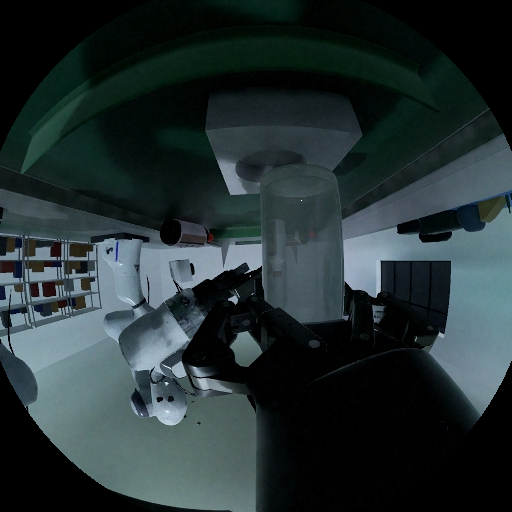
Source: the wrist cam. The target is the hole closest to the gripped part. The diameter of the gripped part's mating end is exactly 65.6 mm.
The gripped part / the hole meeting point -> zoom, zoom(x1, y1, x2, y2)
zoom(200, 90, 510, 400)
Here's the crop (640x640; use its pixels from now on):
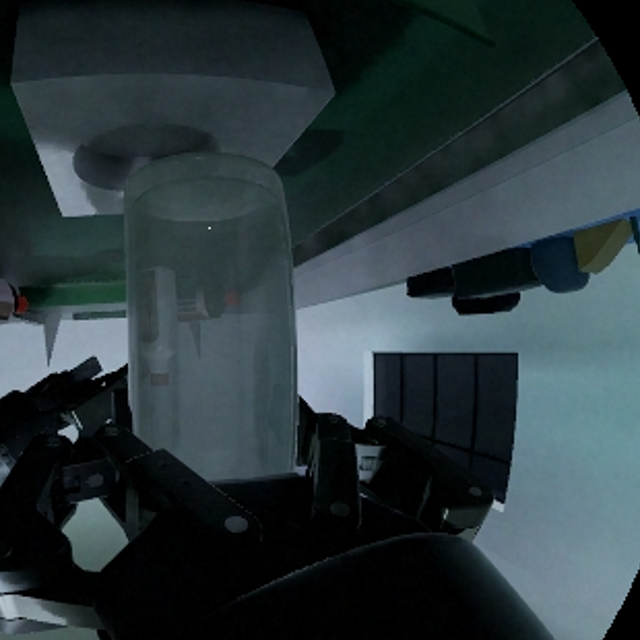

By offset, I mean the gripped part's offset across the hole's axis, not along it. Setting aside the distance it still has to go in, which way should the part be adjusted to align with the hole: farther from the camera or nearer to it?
Farther

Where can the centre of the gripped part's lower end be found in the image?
x=201, y=185

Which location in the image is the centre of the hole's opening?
x=148, y=163

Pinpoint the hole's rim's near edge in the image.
x=138, y=123

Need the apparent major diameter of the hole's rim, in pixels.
152 px

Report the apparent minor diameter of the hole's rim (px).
68 px

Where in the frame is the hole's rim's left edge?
x=73, y=172

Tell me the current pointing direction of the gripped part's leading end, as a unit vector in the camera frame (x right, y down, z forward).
[-0.03, -1.00, 0.02]

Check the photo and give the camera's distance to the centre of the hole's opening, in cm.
17.9 cm

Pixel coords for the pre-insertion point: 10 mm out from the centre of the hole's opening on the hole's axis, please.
x=150, y=183

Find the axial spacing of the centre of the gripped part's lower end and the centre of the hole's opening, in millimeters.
14.6 mm

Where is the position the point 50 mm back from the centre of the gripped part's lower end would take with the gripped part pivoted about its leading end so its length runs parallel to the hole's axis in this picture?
x=212, y=303

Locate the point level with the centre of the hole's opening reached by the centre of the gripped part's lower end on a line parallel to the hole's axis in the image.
x=198, y=155

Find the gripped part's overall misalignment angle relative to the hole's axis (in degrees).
1 deg
